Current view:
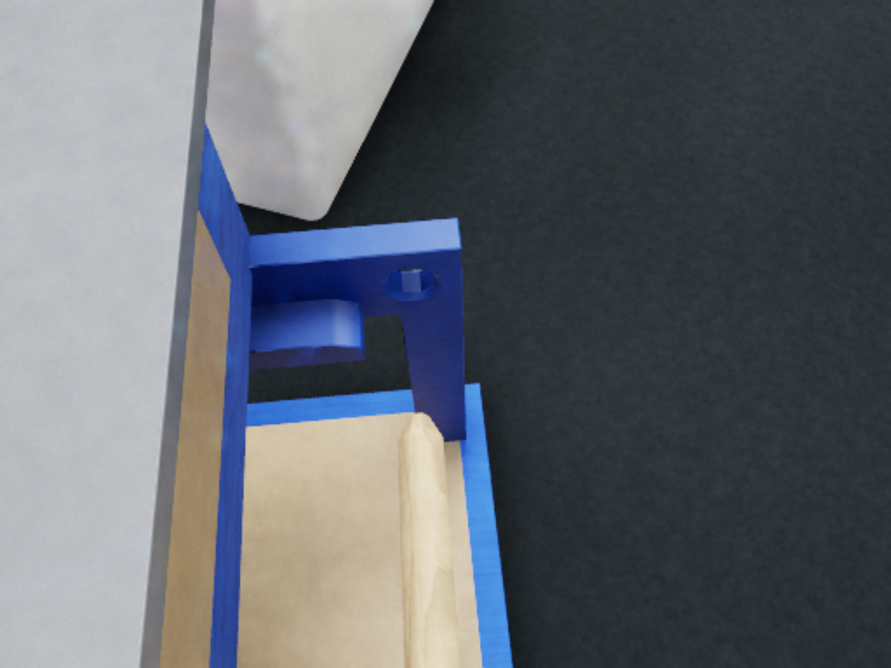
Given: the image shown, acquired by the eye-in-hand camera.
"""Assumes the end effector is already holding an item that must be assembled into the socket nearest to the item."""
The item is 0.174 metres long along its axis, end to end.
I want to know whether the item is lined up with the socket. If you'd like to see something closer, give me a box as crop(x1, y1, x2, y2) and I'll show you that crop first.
crop(70, 128, 610, 668)
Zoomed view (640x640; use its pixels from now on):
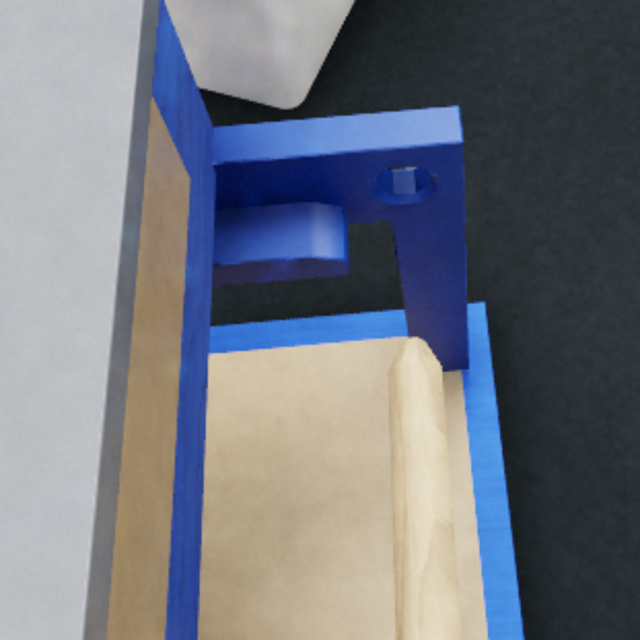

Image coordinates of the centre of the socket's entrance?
(403, 185)

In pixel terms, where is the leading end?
(413, 343)

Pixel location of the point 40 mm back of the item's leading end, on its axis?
(427, 592)

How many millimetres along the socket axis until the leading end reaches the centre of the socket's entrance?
33.2 mm

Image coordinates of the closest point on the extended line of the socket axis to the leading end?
(416, 358)

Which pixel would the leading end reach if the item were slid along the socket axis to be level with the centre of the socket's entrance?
(400, 165)

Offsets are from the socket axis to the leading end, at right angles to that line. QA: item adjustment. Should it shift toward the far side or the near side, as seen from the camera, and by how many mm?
Far side, 6.2 mm

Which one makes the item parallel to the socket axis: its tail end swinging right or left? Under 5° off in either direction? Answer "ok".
ok

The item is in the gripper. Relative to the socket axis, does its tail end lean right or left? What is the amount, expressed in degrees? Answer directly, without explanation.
left, 1°

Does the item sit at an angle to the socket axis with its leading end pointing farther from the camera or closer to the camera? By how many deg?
farther, 15°

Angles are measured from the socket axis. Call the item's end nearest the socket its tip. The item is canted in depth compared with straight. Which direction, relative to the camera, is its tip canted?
Away from the camera
